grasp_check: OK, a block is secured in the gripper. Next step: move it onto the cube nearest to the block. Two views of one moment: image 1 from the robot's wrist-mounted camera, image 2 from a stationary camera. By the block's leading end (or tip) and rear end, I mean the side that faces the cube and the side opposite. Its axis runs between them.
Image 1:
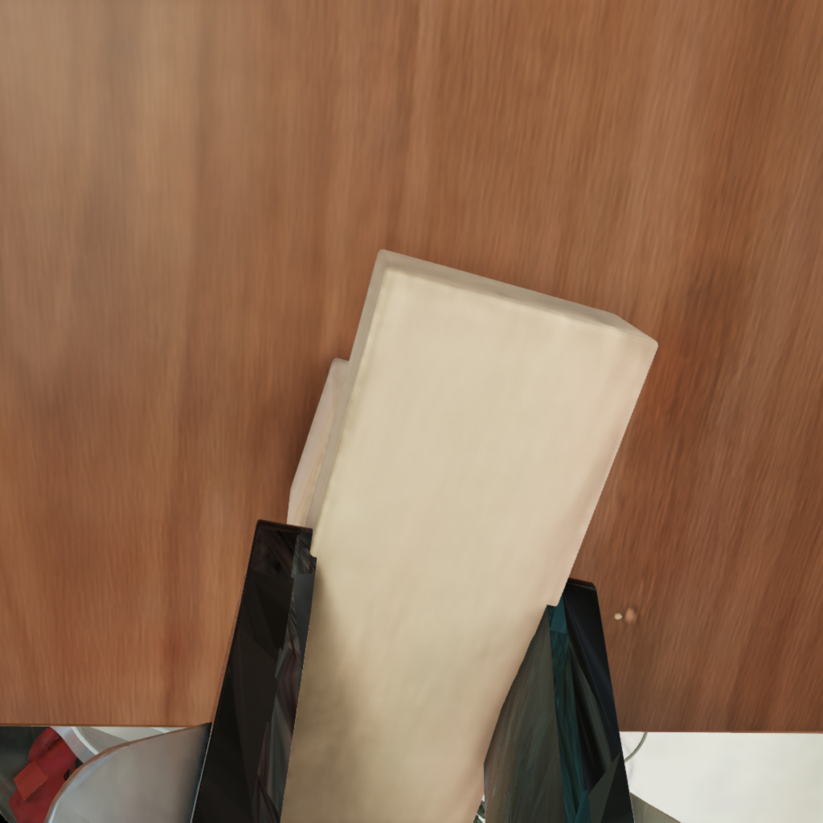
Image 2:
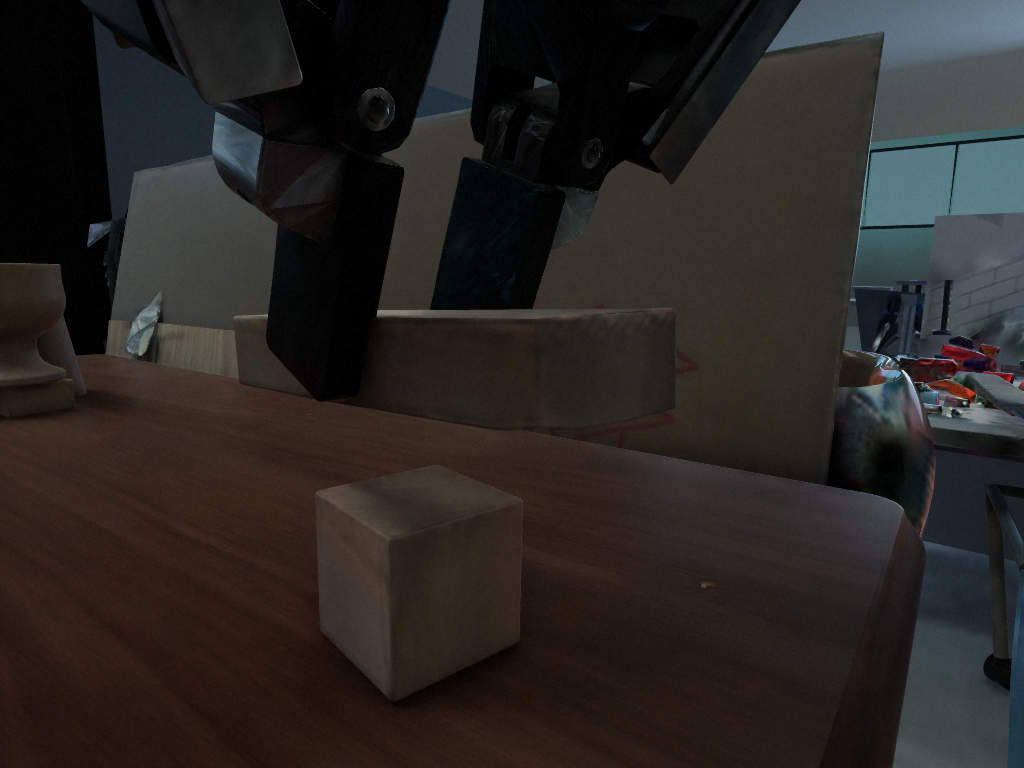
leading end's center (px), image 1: (397, 602)
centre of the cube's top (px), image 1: (392, 526)
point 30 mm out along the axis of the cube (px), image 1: (408, 654)
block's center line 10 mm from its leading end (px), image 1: (403, 648)
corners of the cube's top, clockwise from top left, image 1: (332, 418), (512, 470), (445, 621), (276, 580)
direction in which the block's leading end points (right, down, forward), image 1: [-0.09, -0.34, 0.94]
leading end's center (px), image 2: (415, 394)
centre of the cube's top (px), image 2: (417, 494)
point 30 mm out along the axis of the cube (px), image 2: (415, 334)
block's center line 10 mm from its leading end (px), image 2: (412, 339)
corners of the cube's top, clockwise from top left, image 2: (311, 489), (438, 462), (527, 498), (389, 539)
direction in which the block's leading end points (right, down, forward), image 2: [0.03, 0.99, 0.14]
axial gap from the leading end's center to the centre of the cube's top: 19 mm
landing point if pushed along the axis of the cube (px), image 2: (417, 495)
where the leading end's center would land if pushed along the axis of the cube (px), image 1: (388, 528)

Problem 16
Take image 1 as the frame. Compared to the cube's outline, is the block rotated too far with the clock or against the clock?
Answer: against

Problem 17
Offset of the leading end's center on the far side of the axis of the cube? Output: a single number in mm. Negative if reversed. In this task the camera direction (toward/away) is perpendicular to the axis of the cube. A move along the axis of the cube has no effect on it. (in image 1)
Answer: 0

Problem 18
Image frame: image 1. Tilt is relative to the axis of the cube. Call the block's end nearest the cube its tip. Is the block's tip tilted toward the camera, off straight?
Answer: No.

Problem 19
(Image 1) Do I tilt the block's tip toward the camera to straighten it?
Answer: Yes.

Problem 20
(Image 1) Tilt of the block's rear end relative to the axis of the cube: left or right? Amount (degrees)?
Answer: 0 degrees
